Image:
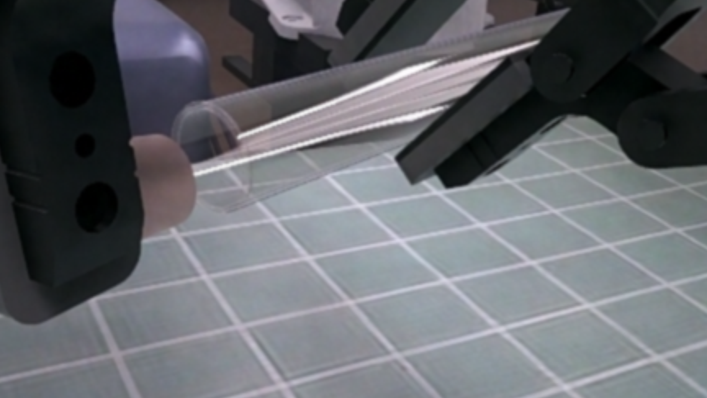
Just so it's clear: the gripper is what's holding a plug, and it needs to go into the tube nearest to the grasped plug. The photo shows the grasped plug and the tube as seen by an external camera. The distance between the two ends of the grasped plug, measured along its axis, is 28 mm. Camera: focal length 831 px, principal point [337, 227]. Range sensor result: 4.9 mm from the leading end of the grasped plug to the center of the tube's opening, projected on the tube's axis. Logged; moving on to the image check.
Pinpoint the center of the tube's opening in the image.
[207, 160]

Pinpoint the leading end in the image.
[168, 179]

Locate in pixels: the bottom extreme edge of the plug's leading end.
[181, 224]

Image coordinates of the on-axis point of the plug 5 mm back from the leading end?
[143, 185]

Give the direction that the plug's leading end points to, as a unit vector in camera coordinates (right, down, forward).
[0.66, -0.25, 0.71]

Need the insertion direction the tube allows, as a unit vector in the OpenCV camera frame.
[0.65, -0.30, 0.69]

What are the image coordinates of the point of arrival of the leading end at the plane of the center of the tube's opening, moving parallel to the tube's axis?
[191, 171]

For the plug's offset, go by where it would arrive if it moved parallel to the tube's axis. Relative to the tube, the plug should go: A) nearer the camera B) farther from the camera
A

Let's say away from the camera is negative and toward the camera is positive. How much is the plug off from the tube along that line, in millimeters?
-5.4 mm
